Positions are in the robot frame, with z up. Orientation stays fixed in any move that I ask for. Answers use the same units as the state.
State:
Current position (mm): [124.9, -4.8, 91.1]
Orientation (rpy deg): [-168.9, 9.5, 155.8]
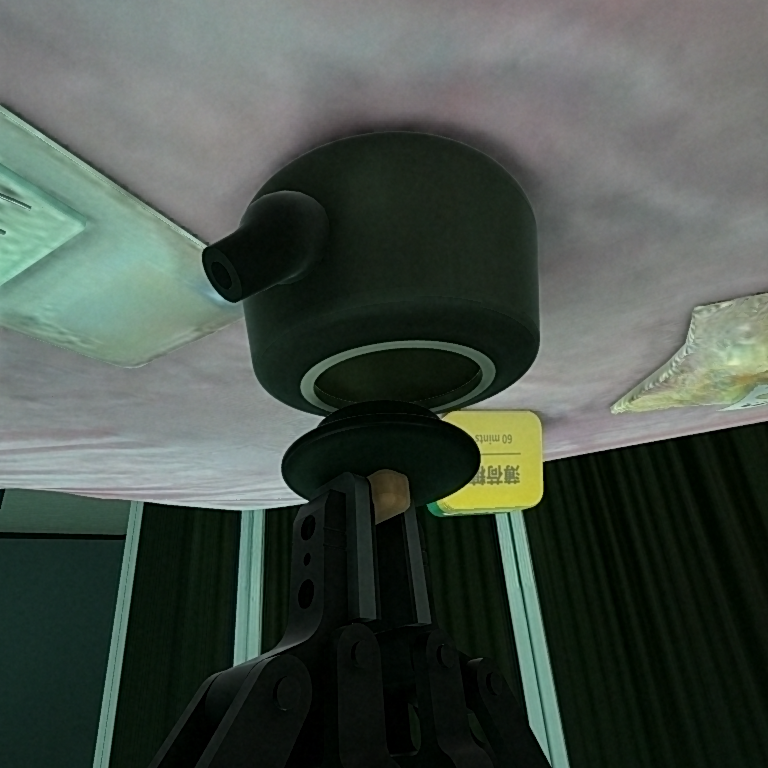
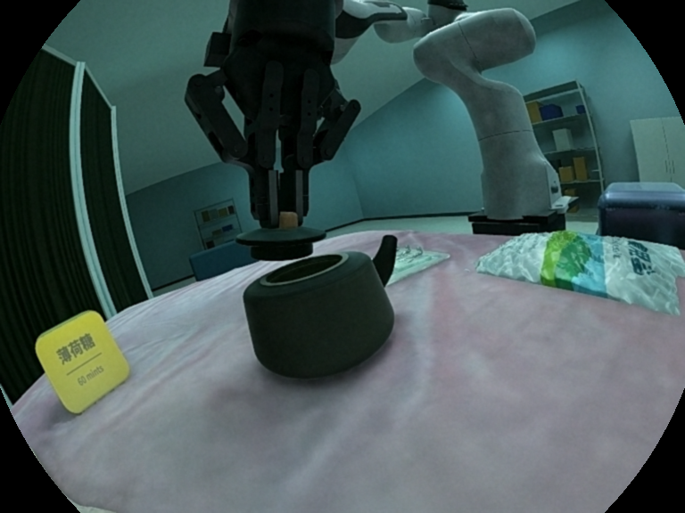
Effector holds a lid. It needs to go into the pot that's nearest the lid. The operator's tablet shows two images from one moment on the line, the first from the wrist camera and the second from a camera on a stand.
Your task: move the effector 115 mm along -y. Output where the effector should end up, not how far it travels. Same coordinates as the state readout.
[124.9, -119.8, 91.1]

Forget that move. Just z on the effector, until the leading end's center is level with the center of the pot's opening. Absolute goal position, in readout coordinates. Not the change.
[124.9, -4.8, 80.1]
